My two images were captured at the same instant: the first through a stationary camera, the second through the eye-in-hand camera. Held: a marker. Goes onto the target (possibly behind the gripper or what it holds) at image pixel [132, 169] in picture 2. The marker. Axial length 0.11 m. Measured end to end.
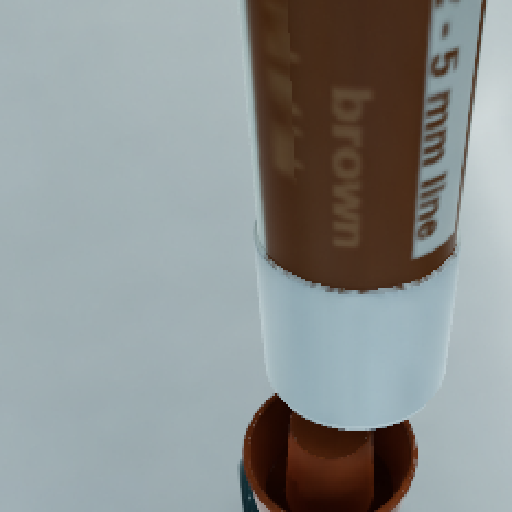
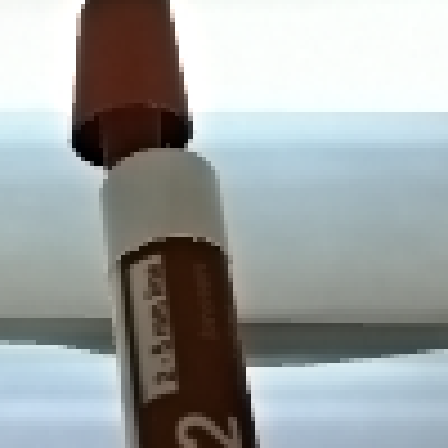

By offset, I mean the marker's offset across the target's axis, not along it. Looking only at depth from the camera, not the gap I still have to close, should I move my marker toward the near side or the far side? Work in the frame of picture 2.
Toward the far side.
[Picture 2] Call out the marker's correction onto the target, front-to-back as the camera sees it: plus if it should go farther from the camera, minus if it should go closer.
+2.4 mm
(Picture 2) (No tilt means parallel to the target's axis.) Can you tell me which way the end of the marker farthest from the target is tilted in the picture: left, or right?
Right
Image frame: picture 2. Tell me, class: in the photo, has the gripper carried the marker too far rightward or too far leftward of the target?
It has carried it too far rightward.
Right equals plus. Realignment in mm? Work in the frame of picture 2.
-3.5 mm
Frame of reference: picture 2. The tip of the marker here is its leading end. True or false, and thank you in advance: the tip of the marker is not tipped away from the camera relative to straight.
False
